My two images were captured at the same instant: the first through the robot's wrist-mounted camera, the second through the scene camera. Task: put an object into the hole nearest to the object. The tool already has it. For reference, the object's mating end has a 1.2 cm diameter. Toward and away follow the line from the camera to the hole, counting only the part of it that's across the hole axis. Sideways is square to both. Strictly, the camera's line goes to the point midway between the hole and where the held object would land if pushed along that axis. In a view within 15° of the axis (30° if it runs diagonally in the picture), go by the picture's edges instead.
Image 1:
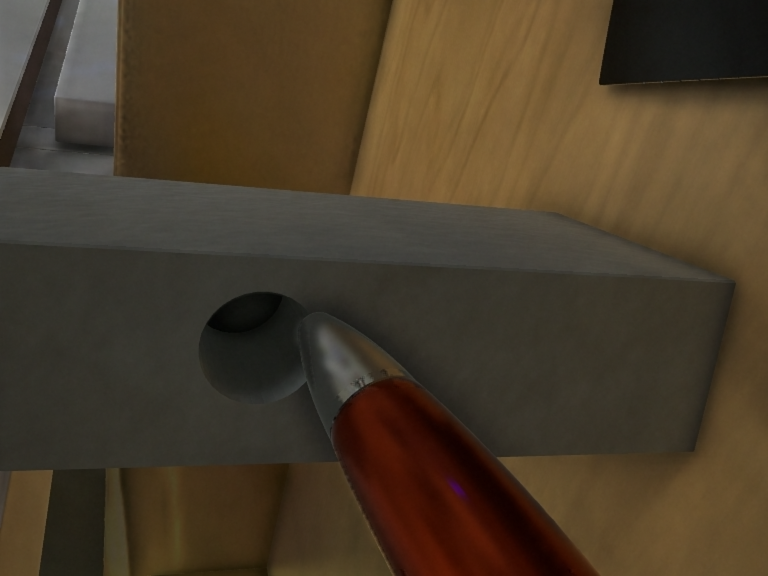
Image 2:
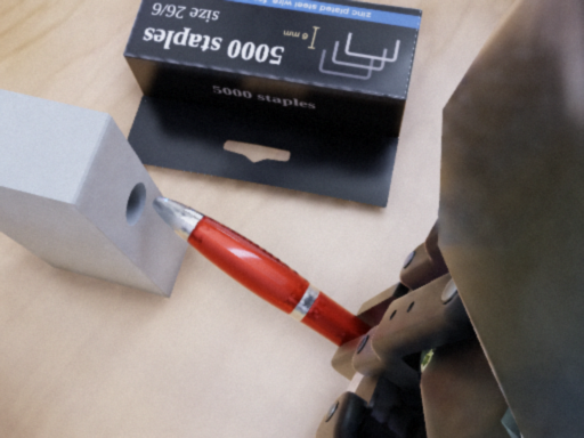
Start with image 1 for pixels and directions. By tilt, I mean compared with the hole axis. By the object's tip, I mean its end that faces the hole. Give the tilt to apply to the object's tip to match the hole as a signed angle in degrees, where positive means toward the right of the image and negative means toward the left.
+4°
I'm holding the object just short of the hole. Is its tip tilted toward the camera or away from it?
Toward the camera.
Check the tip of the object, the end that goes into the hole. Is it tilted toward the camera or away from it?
Toward the camera
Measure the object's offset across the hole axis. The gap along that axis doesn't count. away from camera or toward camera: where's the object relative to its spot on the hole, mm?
toward camera, 1 mm
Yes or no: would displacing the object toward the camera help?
No
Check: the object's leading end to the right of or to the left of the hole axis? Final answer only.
Right
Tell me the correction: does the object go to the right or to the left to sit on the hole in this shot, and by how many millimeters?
To the left, 6 millimeters
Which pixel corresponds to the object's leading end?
[313, 324]
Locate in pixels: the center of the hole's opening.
[260, 349]
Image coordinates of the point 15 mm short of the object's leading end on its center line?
[378, 417]
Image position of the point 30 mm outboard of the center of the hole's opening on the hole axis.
[317, 491]
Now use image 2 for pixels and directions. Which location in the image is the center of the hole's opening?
[136, 204]
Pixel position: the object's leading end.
[154, 200]
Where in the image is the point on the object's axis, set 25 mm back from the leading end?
[223, 246]
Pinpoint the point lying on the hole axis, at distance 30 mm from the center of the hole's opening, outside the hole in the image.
[233, 228]
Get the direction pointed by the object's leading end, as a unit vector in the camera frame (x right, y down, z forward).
[-0.83, -0.56, -0.01]
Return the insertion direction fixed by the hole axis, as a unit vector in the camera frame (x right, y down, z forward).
[-0.96, -0.23, 0.15]
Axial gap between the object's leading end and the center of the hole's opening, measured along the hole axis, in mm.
3 mm
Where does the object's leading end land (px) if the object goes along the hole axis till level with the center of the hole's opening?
[145, 198]
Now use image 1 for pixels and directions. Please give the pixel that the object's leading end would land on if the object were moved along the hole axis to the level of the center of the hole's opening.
[307, 315]
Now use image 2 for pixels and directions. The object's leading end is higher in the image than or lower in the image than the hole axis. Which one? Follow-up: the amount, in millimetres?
2 mm higher
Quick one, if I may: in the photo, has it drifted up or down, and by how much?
Up, 2 mm
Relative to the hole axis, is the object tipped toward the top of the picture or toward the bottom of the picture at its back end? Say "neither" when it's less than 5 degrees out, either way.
Down
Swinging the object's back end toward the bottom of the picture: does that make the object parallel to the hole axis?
No
